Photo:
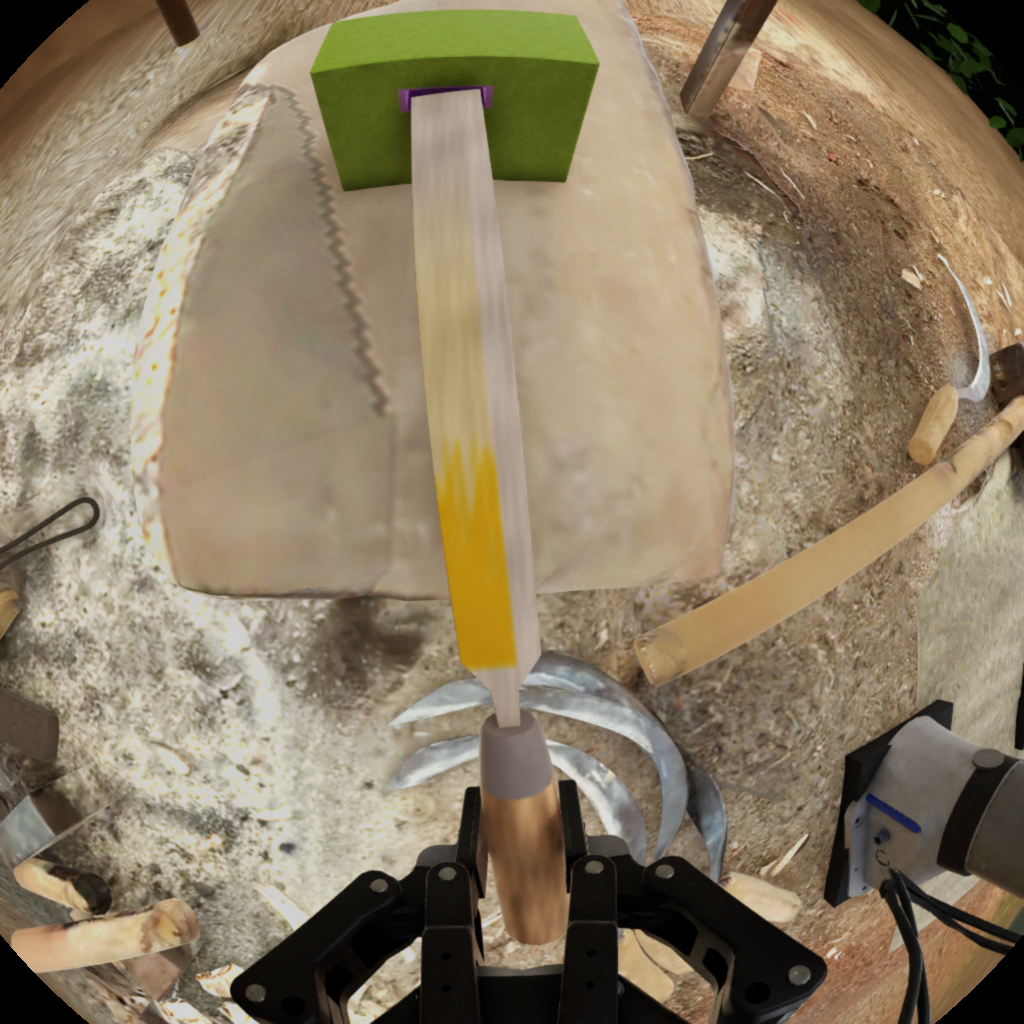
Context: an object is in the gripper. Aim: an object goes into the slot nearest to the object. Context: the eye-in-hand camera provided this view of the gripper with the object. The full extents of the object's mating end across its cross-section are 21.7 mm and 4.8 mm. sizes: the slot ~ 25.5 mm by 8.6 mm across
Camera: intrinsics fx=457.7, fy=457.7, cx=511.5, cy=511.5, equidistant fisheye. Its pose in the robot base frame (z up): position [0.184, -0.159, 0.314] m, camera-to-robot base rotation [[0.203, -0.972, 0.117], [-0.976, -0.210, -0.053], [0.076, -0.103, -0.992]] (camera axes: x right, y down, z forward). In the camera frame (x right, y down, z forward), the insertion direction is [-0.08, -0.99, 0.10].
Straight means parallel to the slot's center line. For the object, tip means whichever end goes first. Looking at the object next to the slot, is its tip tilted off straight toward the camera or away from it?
Its tip is tilted off toward the camera.
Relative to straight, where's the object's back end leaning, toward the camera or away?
It's leaning away from the camera.
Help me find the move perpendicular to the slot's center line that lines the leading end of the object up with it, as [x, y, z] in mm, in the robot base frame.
[-0.1, 0.2, -4.1]
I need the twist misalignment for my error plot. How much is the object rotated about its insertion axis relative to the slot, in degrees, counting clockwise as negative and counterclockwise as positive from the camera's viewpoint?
5°
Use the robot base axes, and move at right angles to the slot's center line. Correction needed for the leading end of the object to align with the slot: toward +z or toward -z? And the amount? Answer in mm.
4 mm -z
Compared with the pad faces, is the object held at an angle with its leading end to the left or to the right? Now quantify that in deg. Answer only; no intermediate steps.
1 degree left
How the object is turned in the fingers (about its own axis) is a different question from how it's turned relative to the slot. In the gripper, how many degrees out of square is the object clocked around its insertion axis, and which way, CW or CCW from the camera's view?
2° CW
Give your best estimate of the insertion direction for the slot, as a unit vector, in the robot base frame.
[0.96, 0.28, 0.00]
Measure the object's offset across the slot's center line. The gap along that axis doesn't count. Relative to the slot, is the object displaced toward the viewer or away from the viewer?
Toward the viewer
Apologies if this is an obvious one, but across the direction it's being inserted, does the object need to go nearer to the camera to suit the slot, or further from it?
further
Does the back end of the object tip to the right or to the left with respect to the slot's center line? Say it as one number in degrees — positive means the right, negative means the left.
+2
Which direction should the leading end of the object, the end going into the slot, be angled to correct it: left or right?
right
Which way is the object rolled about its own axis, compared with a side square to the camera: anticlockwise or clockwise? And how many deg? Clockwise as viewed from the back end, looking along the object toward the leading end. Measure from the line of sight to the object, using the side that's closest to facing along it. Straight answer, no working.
3 degrees anticlockwise
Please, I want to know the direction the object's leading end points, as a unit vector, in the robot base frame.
[0.92, 0.31, 0.23]
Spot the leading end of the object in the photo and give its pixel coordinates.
(446, 96)
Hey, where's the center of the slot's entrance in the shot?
(445, 98)
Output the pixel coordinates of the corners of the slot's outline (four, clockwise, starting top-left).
(404, 90), (486, 87), (485, 107), (406, 110)
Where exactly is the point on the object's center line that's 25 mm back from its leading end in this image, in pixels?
(450, 153)
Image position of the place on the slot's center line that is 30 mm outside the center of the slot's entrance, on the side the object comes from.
(445, 149)
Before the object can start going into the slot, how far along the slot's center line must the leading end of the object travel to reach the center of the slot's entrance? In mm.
6 mm
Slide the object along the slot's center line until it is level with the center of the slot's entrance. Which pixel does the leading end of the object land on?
(446, 88)
